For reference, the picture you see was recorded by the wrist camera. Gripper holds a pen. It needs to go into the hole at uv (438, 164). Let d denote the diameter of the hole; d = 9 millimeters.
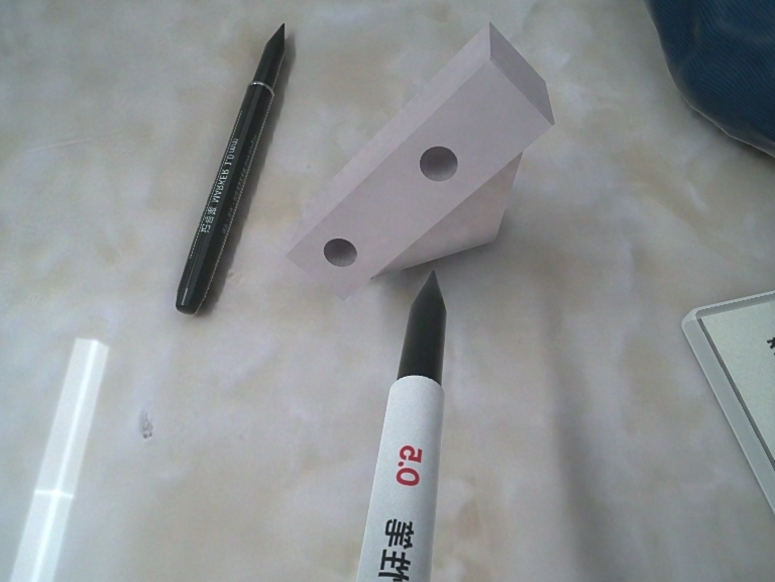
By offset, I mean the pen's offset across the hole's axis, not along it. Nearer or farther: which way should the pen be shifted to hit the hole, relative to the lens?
Nearer
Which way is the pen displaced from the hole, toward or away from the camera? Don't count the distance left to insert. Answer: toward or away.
away
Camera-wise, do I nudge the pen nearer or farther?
nearer
